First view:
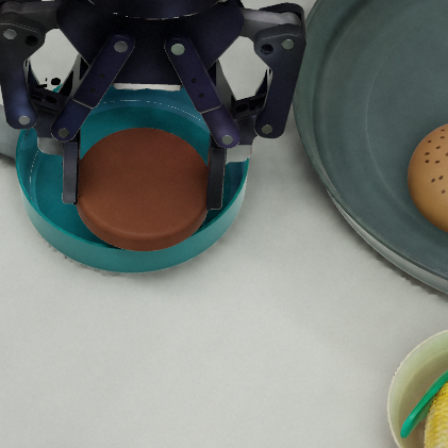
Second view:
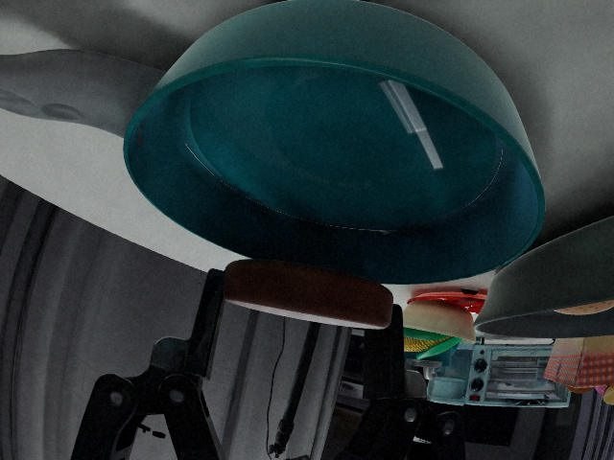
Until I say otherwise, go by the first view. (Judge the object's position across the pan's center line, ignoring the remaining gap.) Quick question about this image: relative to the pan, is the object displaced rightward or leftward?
It's displaced rightward.

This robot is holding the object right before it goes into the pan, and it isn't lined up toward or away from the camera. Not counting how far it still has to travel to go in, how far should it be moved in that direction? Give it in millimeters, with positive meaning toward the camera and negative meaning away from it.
-32.1 mm
